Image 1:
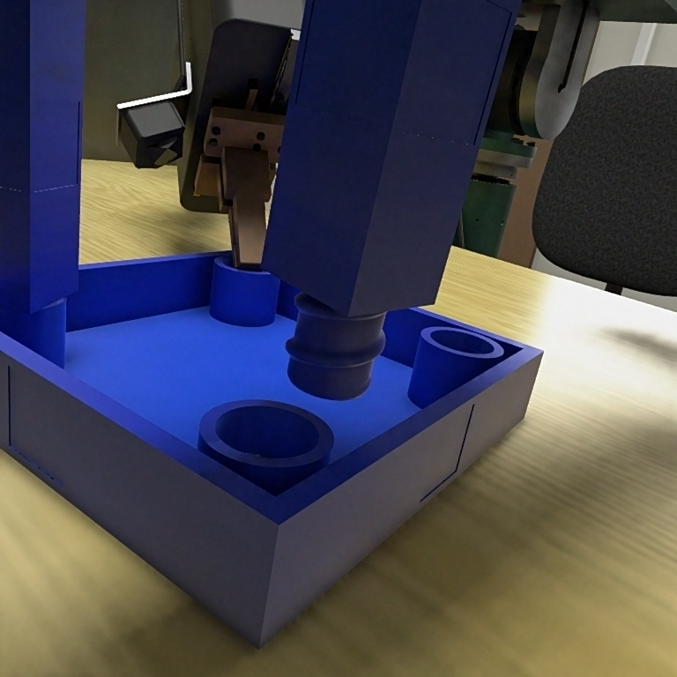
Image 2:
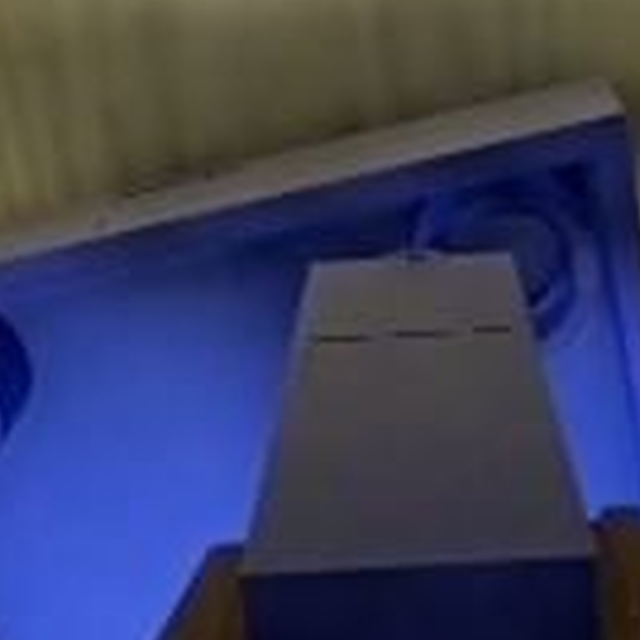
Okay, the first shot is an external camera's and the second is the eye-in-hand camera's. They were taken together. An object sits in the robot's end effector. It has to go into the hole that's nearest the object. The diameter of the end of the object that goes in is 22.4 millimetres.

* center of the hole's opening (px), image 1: [268, 430]
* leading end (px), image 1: [327, 381]
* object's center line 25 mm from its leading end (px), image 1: [348, 286]
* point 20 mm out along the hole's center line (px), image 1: [279, 351]
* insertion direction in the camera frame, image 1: [-0.17, 0.93, 0.33]
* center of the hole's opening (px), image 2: [508, 284]
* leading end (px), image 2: [414, 306]
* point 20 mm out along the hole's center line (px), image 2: [518, 325]
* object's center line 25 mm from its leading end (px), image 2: [415, 353]
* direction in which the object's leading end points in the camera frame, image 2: [-0.02, -0.41, 0.91]
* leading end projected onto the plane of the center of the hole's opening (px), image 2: [413, 286]
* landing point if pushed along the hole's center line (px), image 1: [321, 416]

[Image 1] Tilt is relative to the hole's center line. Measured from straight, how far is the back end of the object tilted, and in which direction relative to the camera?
2.3°, toward the camera

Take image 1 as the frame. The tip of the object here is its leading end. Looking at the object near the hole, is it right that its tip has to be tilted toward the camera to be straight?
Yes

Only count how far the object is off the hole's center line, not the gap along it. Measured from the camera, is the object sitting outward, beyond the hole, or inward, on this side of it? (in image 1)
Outward

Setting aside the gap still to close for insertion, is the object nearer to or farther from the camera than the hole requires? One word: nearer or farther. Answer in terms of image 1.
farther

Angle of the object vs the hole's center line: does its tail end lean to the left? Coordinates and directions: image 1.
no

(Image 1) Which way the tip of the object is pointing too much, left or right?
It points too much to the left.
